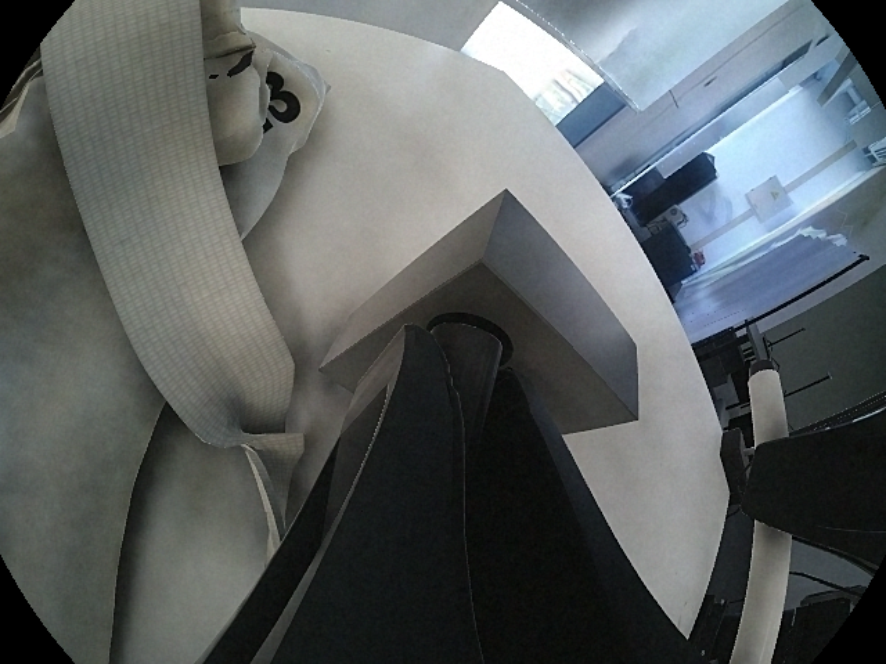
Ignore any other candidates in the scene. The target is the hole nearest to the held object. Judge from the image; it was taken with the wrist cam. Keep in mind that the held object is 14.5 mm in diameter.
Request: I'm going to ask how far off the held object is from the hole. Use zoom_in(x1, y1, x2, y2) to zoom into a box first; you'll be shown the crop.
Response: zoom_in(380, 260, 540, 420)
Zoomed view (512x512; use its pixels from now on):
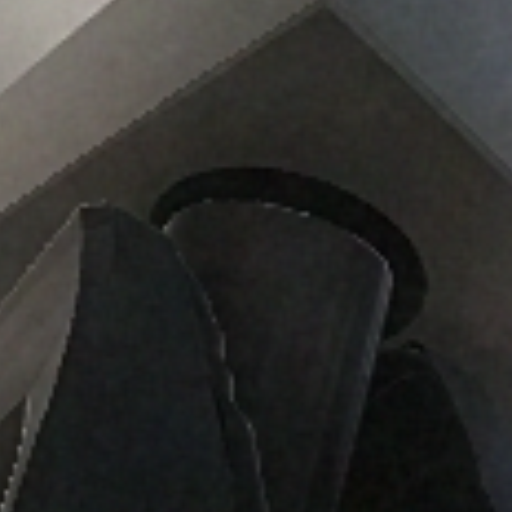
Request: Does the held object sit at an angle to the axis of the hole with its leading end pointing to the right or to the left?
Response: left
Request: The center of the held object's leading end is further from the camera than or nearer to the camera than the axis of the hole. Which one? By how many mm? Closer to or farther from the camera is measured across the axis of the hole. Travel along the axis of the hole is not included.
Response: nearer, 4.9 mm
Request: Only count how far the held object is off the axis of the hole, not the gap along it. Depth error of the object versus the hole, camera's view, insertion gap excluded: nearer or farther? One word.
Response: nearer
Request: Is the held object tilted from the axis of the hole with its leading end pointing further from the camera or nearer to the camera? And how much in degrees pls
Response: nearer, 11°
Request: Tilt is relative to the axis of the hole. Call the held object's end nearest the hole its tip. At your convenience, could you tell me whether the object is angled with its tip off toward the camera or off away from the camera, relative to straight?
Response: Toward
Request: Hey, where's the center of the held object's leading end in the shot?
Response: [279, 258]
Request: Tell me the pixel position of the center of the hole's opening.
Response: [284, 266]
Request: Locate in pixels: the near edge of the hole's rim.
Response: [313, 177]
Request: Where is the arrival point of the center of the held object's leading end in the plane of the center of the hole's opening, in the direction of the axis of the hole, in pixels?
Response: [291, 221]
